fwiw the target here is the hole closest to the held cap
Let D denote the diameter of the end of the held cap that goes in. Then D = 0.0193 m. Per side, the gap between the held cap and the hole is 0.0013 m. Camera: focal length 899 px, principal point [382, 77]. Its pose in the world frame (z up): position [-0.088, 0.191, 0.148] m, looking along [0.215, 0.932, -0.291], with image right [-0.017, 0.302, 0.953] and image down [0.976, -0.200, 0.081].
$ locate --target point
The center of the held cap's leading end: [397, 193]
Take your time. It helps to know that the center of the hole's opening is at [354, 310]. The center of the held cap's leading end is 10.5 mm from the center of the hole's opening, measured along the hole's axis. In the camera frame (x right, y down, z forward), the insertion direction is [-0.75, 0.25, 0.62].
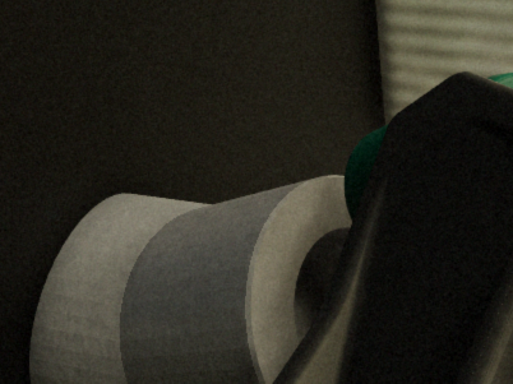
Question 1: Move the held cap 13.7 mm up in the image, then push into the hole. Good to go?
No. That move goes the wrong way. Tilt the held cap's tail end 12° farther from the camera, pivoting on its leading end. Shift the held cap 13.7 mm down in the image. Then slide it straight in.
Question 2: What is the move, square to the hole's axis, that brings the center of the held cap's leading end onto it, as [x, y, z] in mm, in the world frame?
[12.4, -4.4, 4.0]
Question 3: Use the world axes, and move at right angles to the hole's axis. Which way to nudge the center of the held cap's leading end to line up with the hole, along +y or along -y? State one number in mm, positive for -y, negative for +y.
4.4
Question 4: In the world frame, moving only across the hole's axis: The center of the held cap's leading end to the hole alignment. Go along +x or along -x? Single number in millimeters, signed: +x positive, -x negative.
12.4
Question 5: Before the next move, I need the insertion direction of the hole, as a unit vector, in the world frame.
[0.39, 0.30, -0.87]
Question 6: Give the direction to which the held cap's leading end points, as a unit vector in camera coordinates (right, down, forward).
[-0.59, 0.28, 0.76]
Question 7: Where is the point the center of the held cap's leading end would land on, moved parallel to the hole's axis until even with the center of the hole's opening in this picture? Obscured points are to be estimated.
[338, 206]
